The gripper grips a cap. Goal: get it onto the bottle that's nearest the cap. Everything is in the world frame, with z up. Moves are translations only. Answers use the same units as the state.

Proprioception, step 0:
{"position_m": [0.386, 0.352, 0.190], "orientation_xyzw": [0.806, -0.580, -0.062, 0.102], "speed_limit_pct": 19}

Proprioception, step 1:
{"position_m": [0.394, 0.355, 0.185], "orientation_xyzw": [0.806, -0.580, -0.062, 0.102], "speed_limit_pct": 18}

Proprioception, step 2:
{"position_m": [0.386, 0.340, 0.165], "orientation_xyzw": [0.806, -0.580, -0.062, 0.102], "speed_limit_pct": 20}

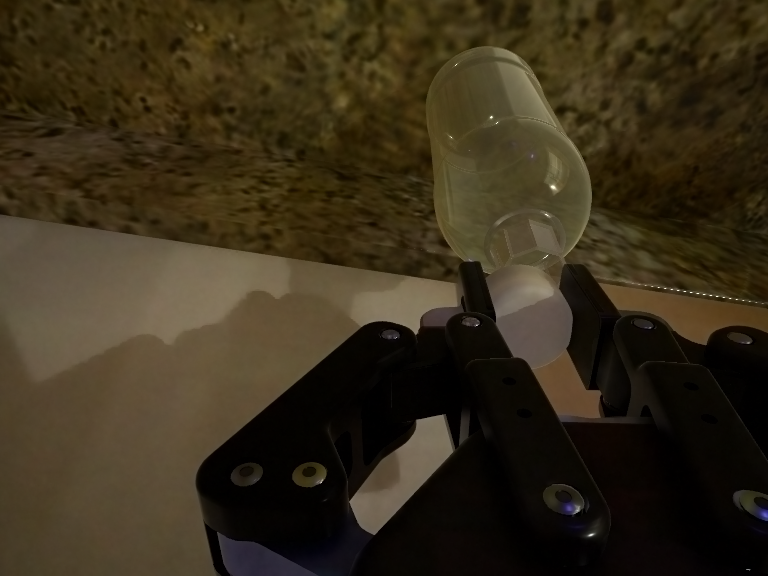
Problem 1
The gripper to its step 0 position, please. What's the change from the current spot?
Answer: [0.000, 0.012, 0.025]

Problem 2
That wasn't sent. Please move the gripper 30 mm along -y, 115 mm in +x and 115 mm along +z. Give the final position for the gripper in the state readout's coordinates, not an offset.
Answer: [0.501, 0.310, 0.280]

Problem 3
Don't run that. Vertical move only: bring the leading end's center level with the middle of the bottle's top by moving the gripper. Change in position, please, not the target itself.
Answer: [0.000, 0.000, -0.008]
